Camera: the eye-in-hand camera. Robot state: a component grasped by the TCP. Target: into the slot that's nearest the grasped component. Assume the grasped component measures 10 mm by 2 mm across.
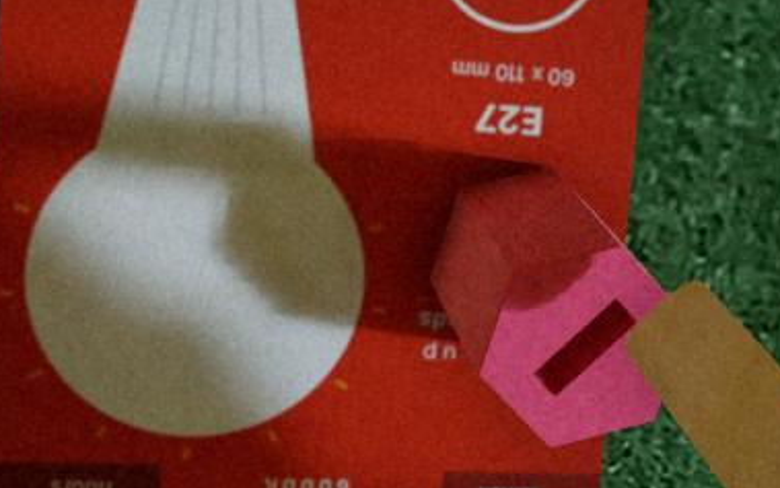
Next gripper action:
Move the component 5.6 mm to the left and 6.3 mm toward the bottom of the picture. Then slide it straight in.
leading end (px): (662, 313)
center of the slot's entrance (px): (585, 347)
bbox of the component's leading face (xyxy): [622, 277, 701, 350]
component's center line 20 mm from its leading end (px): (713, 375)
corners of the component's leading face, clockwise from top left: (622, 336), (689, 277), (701, 291), (635, 350)
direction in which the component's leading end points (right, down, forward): [-0.30, -0.22, 0.93]
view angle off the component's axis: 21.2°
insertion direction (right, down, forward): [-0.29, -0.20, 0.93]
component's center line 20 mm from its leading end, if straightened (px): (710, 371)
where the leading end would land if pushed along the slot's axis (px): (637, 284)
